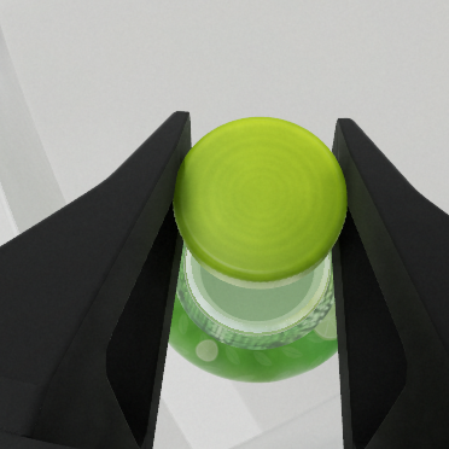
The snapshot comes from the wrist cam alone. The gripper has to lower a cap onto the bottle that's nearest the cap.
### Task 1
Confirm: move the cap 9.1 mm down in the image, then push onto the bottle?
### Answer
No. Tilt the cap's rear end 3° down in the image, pivoting on its lower end. Then make that move, and slide it straight on.
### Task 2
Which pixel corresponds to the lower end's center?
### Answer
(259, 209)
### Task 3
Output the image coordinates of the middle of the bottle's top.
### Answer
(257, 260)
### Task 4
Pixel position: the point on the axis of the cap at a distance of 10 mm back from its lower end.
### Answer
(260, 196)
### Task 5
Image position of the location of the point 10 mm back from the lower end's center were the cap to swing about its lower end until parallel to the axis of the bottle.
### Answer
(260, 200)
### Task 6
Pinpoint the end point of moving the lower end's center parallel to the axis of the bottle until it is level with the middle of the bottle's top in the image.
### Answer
(259, 215)
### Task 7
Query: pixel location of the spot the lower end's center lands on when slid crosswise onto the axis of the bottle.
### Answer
(257, 257)
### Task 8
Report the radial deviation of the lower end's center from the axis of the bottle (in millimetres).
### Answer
9.1 mm
